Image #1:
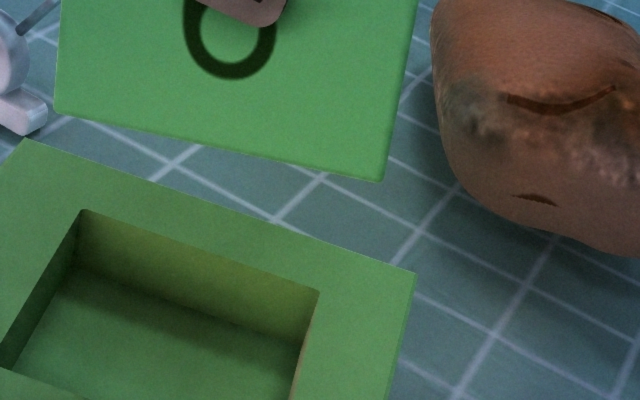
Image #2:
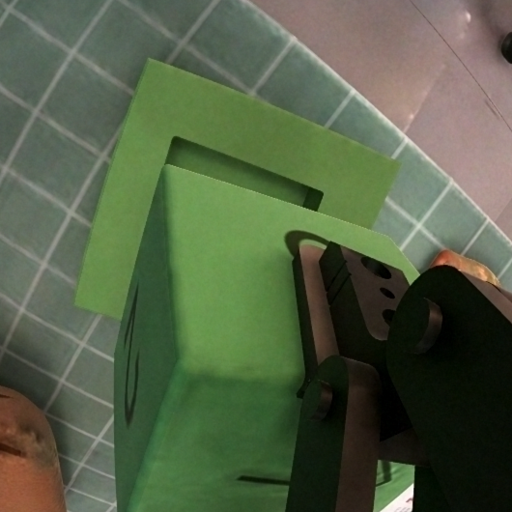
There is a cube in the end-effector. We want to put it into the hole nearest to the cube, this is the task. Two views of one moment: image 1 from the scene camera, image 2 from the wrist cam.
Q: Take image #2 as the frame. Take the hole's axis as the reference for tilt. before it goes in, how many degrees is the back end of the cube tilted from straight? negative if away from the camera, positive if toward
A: -13°

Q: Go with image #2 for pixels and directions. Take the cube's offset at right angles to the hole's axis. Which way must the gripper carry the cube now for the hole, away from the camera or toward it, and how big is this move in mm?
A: Away from the camera, 9.6 mm.

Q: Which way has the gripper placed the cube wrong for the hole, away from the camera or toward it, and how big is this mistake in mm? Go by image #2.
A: Toward the camera, 9.6 mm.

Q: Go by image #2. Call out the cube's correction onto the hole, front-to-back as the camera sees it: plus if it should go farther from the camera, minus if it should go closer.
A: +9.6 mm
